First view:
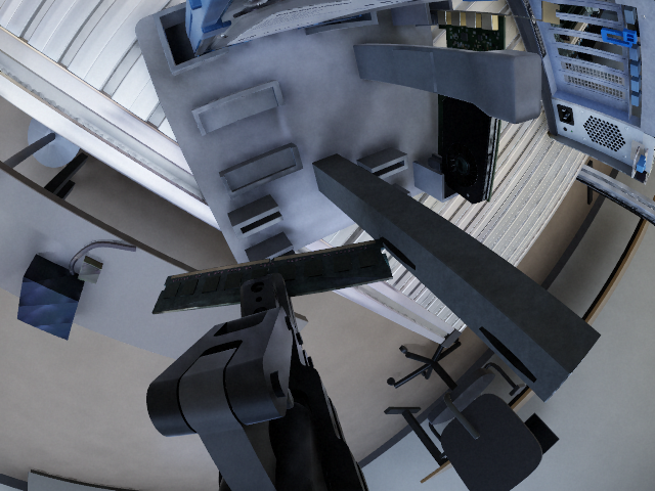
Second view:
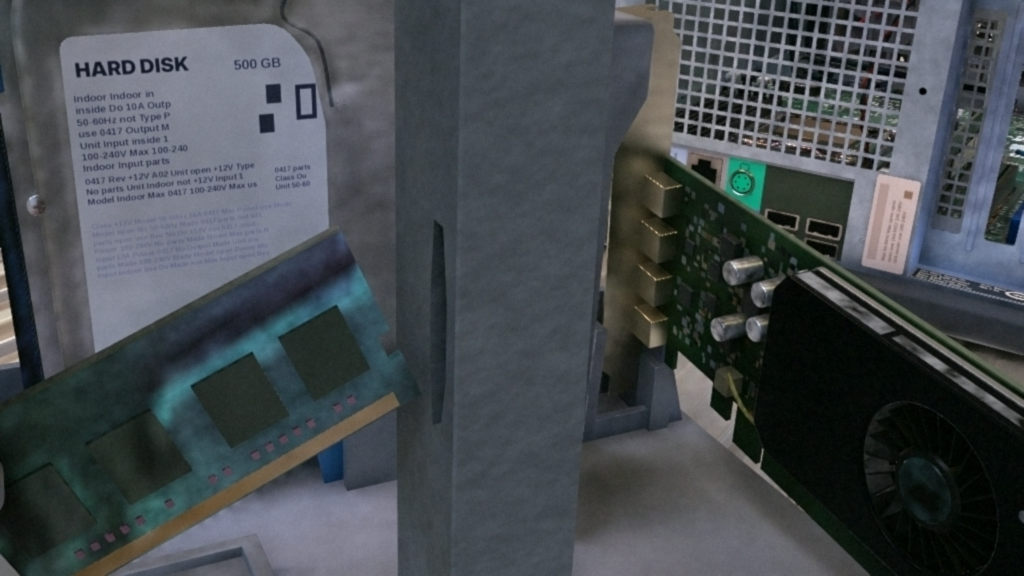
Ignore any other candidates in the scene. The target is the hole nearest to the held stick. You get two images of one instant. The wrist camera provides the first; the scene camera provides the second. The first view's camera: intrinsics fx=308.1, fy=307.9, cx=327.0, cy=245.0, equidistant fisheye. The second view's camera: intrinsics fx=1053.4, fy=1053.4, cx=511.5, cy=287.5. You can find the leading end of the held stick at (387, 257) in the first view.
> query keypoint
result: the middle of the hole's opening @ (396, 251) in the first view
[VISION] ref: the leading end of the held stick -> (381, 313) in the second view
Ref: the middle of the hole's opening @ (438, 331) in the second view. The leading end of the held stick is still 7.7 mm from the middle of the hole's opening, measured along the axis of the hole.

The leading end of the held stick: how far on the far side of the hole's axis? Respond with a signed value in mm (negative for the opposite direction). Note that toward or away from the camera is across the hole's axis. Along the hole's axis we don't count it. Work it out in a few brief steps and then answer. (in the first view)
The first view: leading end at (387, 257), hole at (396, 251)
The second view: leading end at (381, 313), hole at (438, 331)
Let g be the gap along the axis, d the offset away from the first view's camera, and s the offset downward in the first view
s ≈ 0.5 mm
In the first view it looks 5.5 mm out along the axis: 0.91 g + 0.4 d = 5.5
In the second view it looks -4.0 mm across the axis (down is positive): 0.95 d - 0.31 s = -4.0
Solving: g = 7.8 mm, d = -4.0 mm
So: -4.0
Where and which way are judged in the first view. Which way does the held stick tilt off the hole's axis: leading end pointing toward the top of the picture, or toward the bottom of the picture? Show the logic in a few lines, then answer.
Leading end at (387, 257)
50 mm back along its center line: (290, 274)
If it were straight, that would be at (297, 302)
The difference has a component of 29.6 px toward the top of the picture
At about 2.03 px/mm, that's 29.6 / 2.03 = 14.6 mm
Its back end leans asin(14.6 / 50) = 17° that way, so its leading end points toward the bottom of the picture
So: Down
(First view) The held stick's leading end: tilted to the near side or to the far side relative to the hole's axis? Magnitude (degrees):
Near side, 16 degrees
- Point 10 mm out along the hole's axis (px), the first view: (380, 259)
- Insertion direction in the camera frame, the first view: [0.88, -0.42, 0.22]
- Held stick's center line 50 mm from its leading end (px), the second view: (52, 495)
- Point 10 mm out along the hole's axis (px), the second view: (372, 342)
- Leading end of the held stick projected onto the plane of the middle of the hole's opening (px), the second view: (431, 305)
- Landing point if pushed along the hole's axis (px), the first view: (399, 250)
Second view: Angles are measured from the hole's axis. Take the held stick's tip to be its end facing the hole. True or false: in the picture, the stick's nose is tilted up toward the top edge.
True
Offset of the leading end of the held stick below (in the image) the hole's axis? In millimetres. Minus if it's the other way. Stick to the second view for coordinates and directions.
-4.0
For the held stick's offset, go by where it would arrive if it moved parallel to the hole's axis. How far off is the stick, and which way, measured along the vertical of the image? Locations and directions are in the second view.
4.0 mm toward the top
